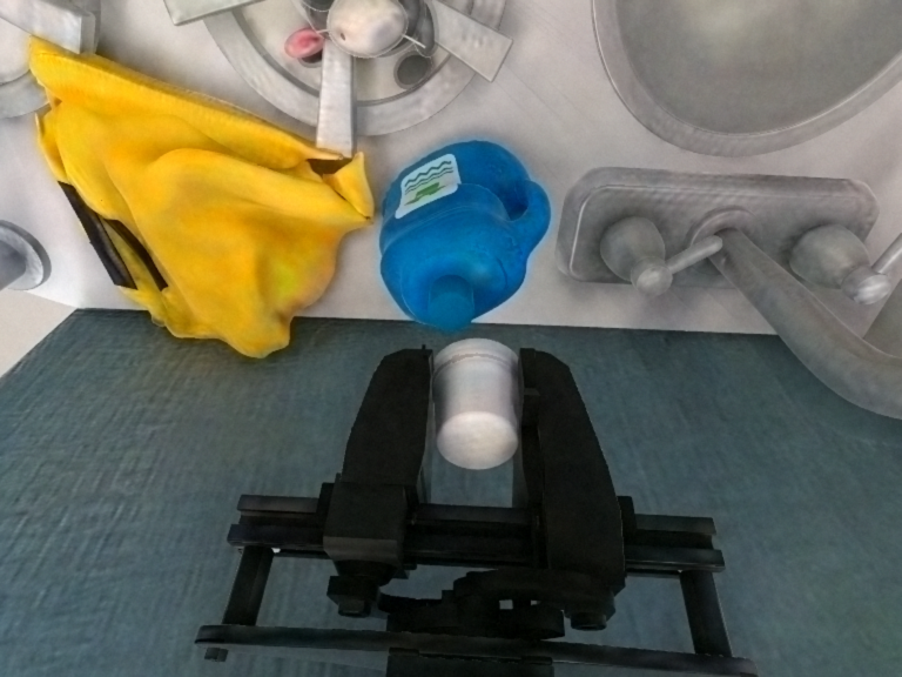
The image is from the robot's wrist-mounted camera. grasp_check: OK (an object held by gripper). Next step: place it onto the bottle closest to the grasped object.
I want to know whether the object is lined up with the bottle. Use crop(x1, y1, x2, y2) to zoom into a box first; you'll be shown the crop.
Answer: crop(340, 130, 650, 440)
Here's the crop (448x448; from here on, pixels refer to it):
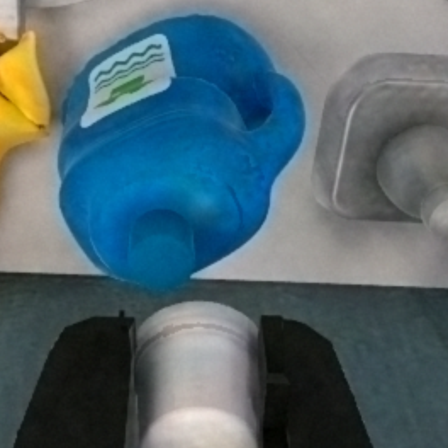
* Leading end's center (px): (198,354)
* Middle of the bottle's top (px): (161,264)
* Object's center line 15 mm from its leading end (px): (198,412)
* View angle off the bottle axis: 32.5 degrees
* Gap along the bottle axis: 37.6 mm
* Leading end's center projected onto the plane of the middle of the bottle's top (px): (191,248)
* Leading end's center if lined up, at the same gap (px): (160,373)

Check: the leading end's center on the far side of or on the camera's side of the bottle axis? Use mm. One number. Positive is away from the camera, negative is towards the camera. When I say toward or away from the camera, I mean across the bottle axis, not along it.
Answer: -4.2

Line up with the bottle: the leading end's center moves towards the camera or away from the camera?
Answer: Away

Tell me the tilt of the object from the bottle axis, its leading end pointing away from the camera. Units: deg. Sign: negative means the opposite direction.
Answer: -0.2
